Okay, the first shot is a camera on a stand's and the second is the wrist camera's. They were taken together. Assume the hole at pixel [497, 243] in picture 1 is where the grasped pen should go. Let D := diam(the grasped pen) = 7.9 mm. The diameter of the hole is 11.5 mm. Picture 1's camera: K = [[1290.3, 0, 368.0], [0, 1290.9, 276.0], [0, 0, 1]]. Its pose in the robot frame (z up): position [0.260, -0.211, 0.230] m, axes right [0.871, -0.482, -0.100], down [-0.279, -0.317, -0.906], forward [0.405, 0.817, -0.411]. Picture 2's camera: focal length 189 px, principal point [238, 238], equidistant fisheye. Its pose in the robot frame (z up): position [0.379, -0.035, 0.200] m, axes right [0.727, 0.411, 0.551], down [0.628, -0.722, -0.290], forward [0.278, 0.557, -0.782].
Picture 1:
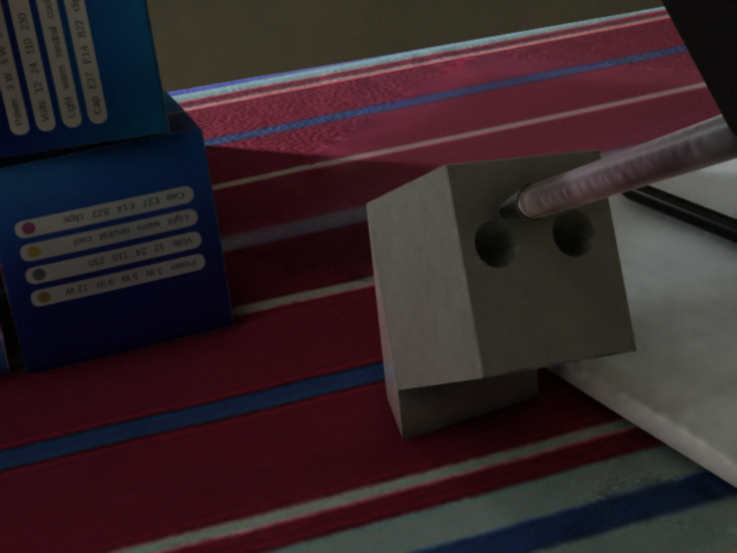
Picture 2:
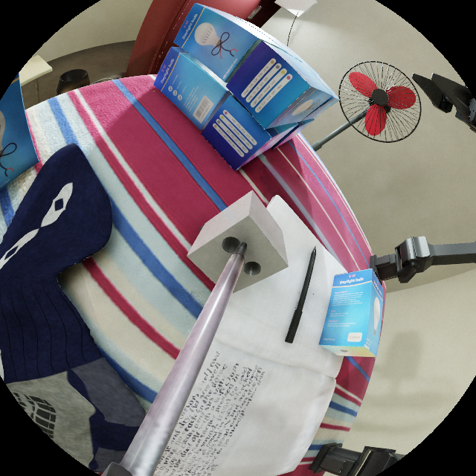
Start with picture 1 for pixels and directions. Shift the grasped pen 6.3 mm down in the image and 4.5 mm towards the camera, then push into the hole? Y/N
No. Swing the grasped pen's rear end 9° away from the camera, pivoting on its leading end. Then make that move, and push it straight in.
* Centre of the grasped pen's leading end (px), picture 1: [505, 211]
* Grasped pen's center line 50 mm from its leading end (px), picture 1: [597, 180]
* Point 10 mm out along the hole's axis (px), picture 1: [518, 236]
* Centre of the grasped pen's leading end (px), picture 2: [244, 244]
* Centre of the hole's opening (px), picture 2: [231, 245]
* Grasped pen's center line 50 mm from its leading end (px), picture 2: [215, 307]
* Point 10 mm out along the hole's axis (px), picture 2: [228, 255]
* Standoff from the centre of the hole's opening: 1.0 mm
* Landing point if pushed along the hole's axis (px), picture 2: [244, 243]
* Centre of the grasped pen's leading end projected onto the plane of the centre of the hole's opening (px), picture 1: [503, 212]
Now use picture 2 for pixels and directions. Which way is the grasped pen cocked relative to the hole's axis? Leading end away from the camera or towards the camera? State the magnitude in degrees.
Away, 3°
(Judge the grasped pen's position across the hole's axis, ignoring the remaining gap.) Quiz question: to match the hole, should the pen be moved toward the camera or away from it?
Away from it
